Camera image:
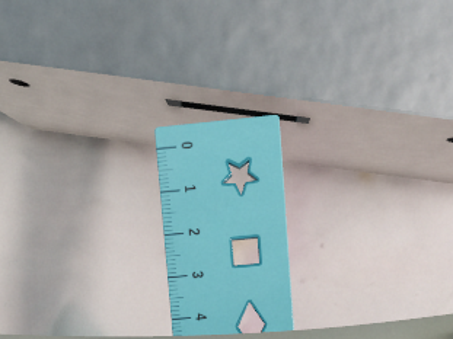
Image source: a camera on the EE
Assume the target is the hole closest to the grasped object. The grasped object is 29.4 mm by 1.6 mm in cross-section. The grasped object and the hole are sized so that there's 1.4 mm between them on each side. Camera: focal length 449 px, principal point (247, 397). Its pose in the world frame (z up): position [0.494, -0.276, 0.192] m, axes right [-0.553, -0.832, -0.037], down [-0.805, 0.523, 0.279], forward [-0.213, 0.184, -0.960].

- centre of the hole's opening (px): (238, 111)
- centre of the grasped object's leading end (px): (216, 122)
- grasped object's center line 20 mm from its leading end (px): (223, 208)
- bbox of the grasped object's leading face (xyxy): [153, 113, 279, 130]
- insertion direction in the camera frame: [0.12, -0.95, -0.28]
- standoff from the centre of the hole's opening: 8 mm
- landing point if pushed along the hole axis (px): (220, 81)
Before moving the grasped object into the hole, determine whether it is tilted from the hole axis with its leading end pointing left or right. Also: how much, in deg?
10 degrees left
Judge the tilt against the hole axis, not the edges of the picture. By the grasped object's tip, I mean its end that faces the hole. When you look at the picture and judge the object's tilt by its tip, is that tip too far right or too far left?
The tip is too far left.
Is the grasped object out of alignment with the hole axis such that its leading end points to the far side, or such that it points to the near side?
far side
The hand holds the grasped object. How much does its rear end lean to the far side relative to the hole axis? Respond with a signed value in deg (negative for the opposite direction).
-14
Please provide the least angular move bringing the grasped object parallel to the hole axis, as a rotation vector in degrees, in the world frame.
[-8, -10, -12]
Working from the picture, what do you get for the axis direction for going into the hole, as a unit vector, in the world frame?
[0.76, -0.65, 0.00]
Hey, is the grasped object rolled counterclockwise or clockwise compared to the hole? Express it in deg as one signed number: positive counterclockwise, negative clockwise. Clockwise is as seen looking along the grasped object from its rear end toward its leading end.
0
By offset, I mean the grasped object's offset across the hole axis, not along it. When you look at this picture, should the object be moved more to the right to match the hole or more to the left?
right
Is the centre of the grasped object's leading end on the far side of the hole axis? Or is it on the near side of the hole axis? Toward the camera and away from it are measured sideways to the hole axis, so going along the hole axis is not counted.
near side
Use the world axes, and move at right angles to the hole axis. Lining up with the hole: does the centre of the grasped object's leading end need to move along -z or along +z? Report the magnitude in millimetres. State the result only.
20 mm -z
